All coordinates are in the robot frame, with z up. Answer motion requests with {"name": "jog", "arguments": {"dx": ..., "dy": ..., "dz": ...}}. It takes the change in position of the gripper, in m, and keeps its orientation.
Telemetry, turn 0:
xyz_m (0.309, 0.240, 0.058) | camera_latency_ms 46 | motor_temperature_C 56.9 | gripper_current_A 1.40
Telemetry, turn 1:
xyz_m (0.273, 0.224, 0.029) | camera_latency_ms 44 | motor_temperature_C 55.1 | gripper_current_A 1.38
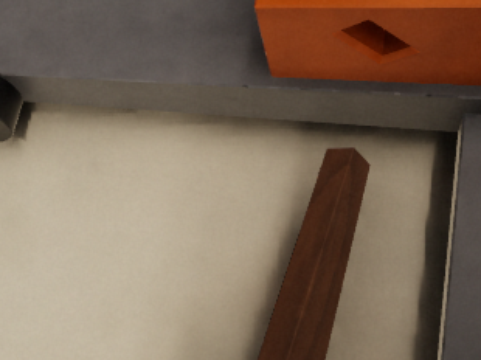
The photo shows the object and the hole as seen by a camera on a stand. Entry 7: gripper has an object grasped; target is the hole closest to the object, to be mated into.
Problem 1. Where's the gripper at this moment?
(0.273, 0.224, 0.029)
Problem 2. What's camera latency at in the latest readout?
44 ms
